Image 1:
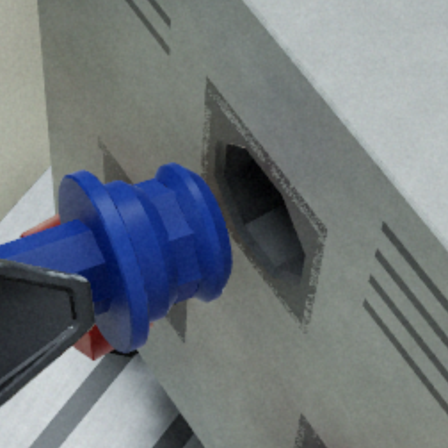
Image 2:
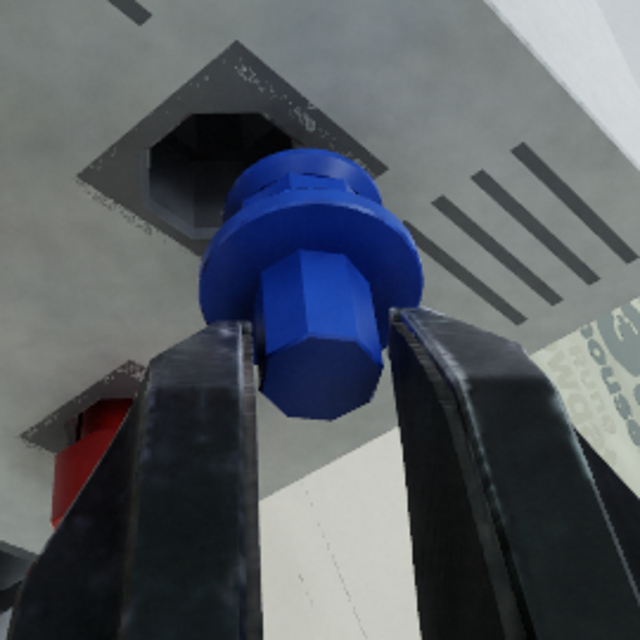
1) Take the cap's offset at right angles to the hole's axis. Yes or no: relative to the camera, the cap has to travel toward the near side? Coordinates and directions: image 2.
No

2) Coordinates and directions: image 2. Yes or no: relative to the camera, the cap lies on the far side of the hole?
No

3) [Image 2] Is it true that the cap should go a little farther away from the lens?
Yes

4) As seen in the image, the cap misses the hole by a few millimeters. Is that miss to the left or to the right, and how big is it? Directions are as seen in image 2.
To the right, 8.6 mm

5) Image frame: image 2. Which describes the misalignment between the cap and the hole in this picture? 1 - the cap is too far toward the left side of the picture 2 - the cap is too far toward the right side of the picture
2

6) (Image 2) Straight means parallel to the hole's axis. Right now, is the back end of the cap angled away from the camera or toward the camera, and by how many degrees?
Toward the camera, 9 degrees

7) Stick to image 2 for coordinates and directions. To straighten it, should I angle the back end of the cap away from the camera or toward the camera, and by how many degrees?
Away from the camera, 9 degrees

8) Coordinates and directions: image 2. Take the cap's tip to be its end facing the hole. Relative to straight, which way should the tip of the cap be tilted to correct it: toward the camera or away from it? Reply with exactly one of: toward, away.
toward
